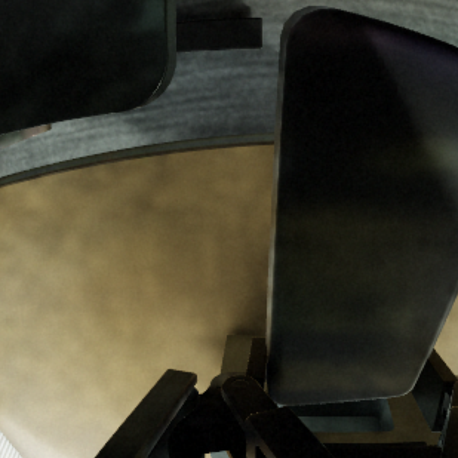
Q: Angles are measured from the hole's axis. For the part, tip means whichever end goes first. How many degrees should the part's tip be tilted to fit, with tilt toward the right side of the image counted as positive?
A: 2°

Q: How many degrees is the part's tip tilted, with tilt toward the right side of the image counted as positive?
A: -2°

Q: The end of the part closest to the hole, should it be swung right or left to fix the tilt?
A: It should be swung right.

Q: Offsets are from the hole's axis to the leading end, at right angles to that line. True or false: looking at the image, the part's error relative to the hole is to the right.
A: True

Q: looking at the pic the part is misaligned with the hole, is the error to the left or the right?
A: to the right

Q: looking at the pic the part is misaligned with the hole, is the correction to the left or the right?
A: to the left

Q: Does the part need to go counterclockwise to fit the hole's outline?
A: No

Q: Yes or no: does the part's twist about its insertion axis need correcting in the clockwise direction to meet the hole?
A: Yes

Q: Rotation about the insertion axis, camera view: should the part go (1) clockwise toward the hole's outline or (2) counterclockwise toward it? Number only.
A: 1

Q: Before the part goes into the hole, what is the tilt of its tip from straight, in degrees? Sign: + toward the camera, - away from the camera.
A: -11°

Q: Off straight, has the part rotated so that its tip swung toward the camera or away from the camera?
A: Away from the camera

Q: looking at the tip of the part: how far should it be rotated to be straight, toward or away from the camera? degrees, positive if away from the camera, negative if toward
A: -11°
